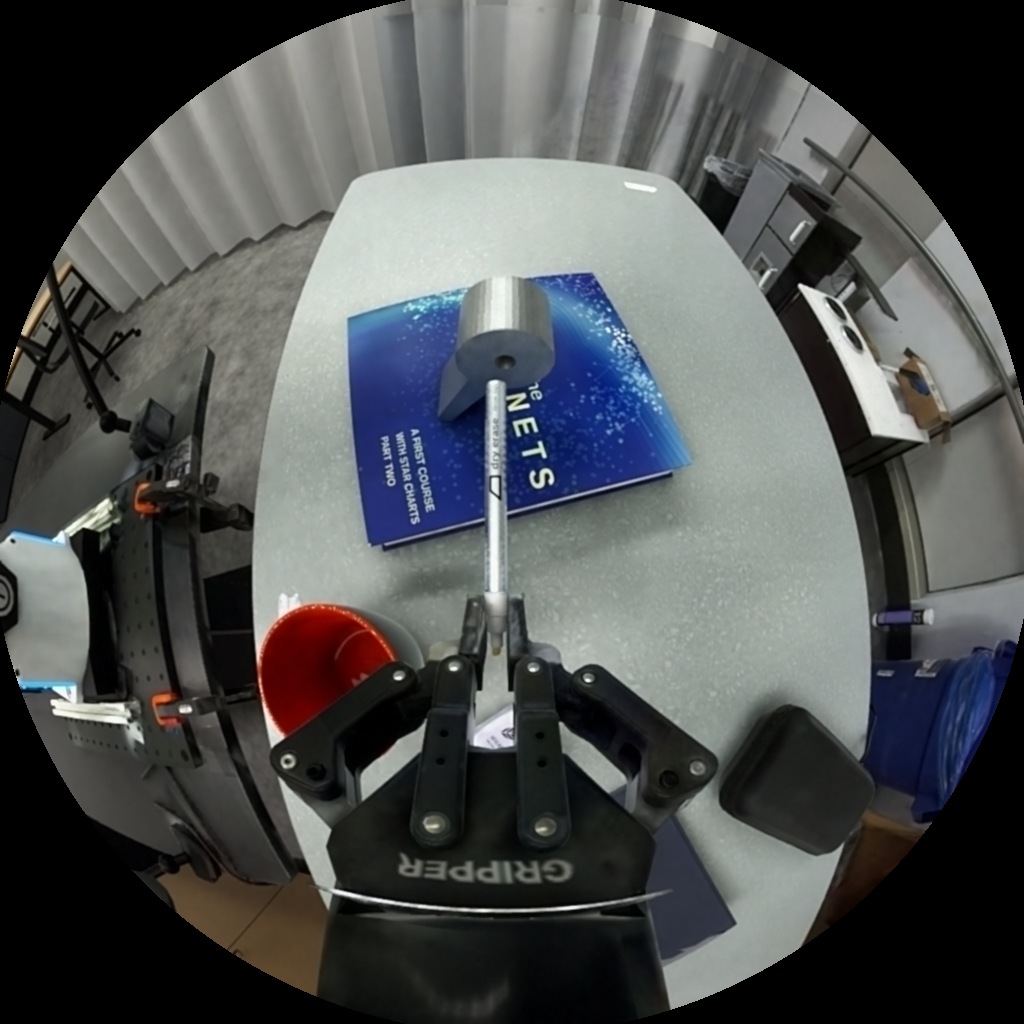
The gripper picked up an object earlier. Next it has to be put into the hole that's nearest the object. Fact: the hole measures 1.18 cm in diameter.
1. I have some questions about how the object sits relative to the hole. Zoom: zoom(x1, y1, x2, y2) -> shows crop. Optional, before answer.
zoom(410, 310, 570, 470)
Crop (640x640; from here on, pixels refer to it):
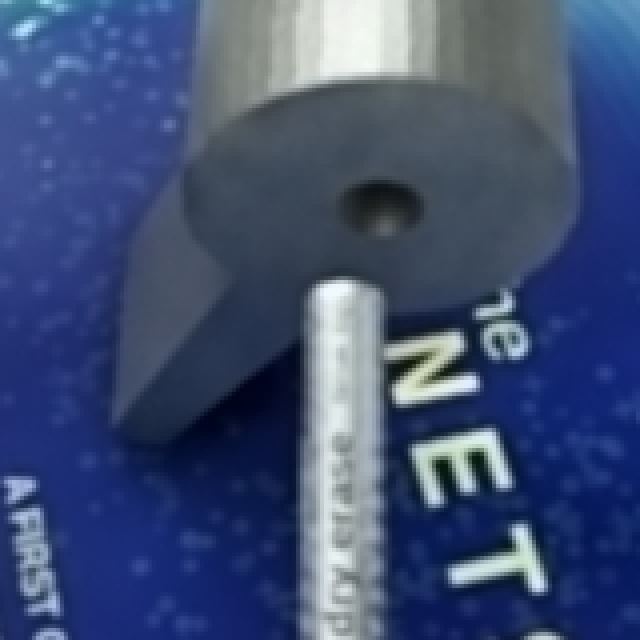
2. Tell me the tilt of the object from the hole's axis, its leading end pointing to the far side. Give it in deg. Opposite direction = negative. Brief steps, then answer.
Leading end at (344, 296)
30 mm back along its center line: (343, 527)
If it were straight, that would be at (341, 514)
The difference has a component of 15.4 px to the far side
At about 3.78 px/mm, that's 15.4 / 3.78 = 4.1 mm
Its back end leans asin(4.1 / 30) = 8° that way, so its leading end points to the near side
Final answer: -8
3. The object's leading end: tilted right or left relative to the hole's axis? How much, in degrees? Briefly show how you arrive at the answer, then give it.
Leading end at (344, 296)
30 mm back along its center line: (343, 527)
If it were straight, that would be at (341, 514)
The difference has a component of 1.7 px right
At about 8.77 px/mm, that's 1.7 / 8.77 = 0.2 mm
Its back end leans asin(0.2 / 30) = 0° that way
Final answer: 0°
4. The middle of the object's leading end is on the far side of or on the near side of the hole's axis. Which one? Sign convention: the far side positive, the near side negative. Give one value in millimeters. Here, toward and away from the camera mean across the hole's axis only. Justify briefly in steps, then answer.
Leading end at (344, 296), hole at (380, 208)
Gap along the axis ≈ 18.8 mm
Pushed straight in, it lands at (346, 178)
Its miss has a component of 29.9 px to the near side
Scale that way ≈ 4.69 px/mm
Offset = 29.9 / 4.69 = 6.4 mm
Final answer: -6.4
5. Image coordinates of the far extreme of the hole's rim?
(379, 234)
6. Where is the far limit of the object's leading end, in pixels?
(344, 313)
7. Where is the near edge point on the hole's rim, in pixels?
(381, 180)
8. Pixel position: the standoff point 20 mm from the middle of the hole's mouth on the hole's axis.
(380, 332)
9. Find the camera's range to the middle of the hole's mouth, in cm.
19.5 cm
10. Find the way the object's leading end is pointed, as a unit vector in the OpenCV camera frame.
[-0.01, -0.99, 0.11]
